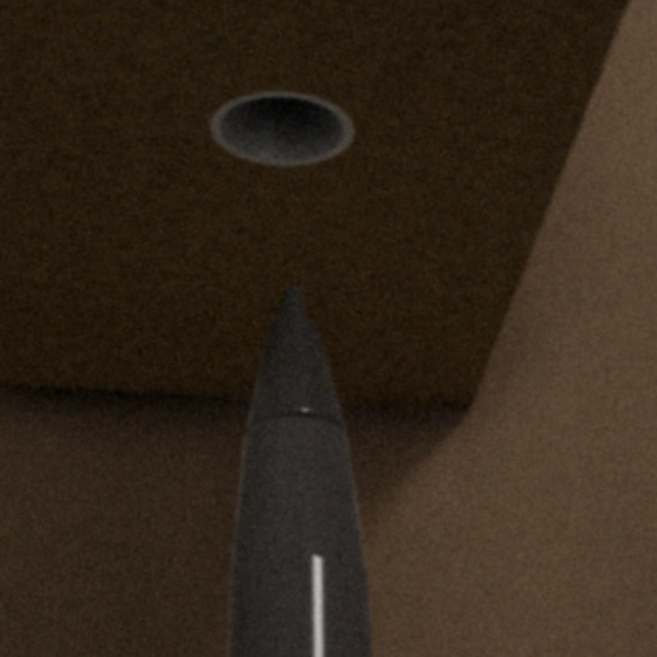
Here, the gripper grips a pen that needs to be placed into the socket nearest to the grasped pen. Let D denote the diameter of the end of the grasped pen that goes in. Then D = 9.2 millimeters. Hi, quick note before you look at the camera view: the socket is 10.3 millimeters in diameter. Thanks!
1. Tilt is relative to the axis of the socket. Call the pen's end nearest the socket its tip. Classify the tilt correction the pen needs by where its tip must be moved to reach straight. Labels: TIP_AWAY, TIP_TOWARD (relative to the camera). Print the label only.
TIP_TOWARD
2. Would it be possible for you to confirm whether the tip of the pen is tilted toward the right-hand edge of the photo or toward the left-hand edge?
It is tilted toward the left-hand edge.
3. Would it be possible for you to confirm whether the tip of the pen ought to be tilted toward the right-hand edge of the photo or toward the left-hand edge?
It ought to be tilted toward the right-hand edge.
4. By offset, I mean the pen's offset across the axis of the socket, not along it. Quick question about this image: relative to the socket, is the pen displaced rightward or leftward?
It's displaced rightward.
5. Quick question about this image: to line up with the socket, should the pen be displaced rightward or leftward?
It should be displaced leftward.
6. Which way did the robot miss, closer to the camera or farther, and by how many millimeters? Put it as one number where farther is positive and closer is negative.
-4.5 mm
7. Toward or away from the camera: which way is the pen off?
Toward the camera
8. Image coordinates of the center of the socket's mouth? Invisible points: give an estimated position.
(282, 130)
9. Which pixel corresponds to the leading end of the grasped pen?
(292, 285)
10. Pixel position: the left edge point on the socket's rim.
(219, 127)
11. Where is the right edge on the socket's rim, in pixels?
(344, 132)
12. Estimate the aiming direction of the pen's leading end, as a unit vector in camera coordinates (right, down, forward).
[-0.01, -0.74, 0.67]
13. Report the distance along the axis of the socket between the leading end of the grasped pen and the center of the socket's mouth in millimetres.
16.1 mm
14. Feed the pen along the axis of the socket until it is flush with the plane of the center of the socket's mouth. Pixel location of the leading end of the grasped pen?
(299, 101)
